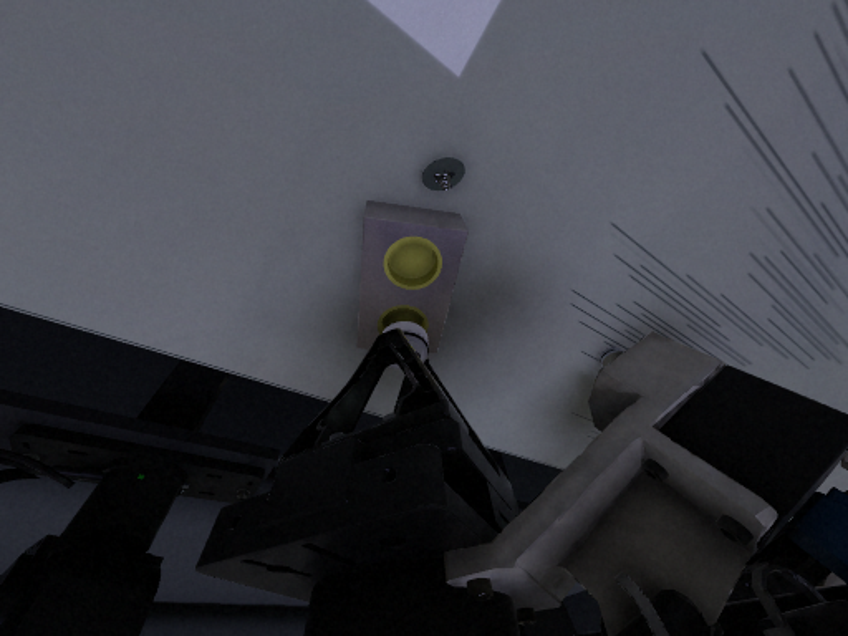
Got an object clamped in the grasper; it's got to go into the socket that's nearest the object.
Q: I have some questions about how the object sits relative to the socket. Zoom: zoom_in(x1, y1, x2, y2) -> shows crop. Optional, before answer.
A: zoom_in(340, 220, 510, 390)
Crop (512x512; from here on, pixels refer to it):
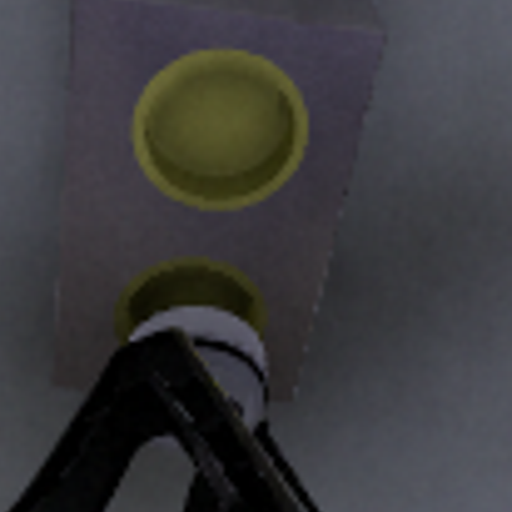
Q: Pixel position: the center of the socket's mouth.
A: (190, 321)
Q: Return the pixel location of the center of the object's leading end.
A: (194, 360)
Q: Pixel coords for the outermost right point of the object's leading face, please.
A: (264, 357)
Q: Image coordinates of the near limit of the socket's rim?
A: (187, 266)
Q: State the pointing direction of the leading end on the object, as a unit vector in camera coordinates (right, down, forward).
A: [-0.06, -0.61, 0.79]
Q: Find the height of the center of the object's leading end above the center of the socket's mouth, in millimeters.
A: 20.1 mm
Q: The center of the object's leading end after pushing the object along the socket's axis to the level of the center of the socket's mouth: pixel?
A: (190, 297)
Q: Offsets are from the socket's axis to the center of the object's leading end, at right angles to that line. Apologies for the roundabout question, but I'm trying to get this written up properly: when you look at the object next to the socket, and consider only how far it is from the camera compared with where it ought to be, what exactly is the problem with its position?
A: It's too close to the camera
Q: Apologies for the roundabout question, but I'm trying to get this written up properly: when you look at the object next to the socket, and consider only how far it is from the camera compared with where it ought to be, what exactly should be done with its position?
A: Move it farther from the camera
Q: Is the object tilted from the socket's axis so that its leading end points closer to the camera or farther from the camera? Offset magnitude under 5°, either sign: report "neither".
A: neither
